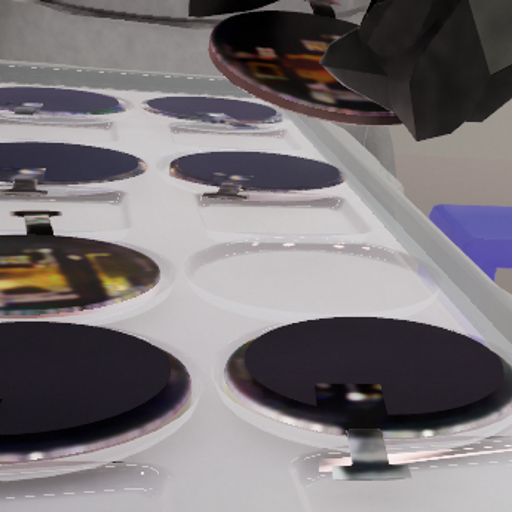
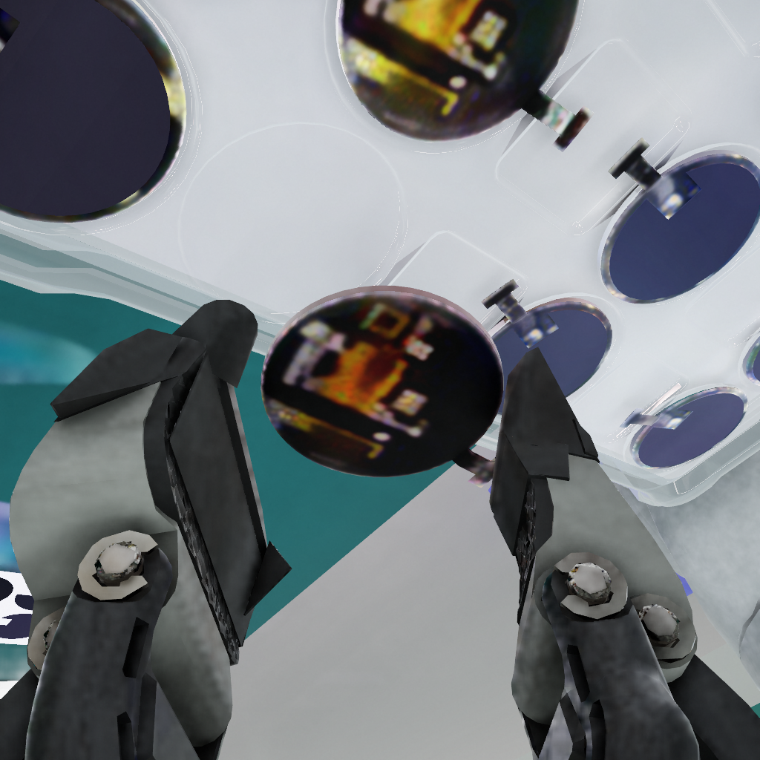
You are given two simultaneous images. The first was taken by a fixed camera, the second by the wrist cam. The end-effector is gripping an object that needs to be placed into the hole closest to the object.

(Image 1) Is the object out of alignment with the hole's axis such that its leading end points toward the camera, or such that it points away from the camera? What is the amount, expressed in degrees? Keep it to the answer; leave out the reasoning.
away, 15 degrees

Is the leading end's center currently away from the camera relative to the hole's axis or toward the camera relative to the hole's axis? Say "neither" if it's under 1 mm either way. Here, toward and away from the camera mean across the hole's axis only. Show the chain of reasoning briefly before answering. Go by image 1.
Image 1: leading end at (328, 72), hole at (316, 271)
Image 2: leading end at (382, 385), hole at (297, 235)
Let g be the gap along the axis, d the offset away from image 1's camera, and s the offset to the right in image 1
s ≈ 0.4 mm
In image 1 it looks 39.4 mm out along the axis: 0.95 g + 0.3 d = 39.4
In image 2 it looks 31.6 mm out along the axis: 0.59 g + 0.72 d + 0.38 s = 31.6
Solving: g = 37.3 mm, d = 13.1 mm
=> away

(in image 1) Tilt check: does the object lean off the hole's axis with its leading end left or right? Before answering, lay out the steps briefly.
Leading end at (328, 72)
10 mm back along its center line: (337, 25)
If it were straight, that would be at (331, 21)
The difference has a component of 6.4 px right
At about 5.27 px/mm, that's 6.4 / 5.27 = 1.2 mm
Its tail end leans asin(1.2 / 10) = 7° that way, so its leading end points left
=> left

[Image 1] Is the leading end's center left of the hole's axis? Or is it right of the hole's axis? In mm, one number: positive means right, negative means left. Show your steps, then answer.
Leading end at (328, 72), hole at (316, 271)
Gap along the axis ≈ 36.9 mm
Pushed straight in, it lands at (319, 251)
Its miss has a component of 2.2 px right
Scale that way ≈ 5.04 px/mm
Offset = 2.2 / 5.04 = 0.4 mm
=> 0.4
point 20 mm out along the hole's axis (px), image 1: (321, 171)
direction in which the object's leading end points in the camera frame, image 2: [-0.01, -0.64, 0.77]
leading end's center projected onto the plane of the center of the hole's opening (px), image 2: (337, 269)

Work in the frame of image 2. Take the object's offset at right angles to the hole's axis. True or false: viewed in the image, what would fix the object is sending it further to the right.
False

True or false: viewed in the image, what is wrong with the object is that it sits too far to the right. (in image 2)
True
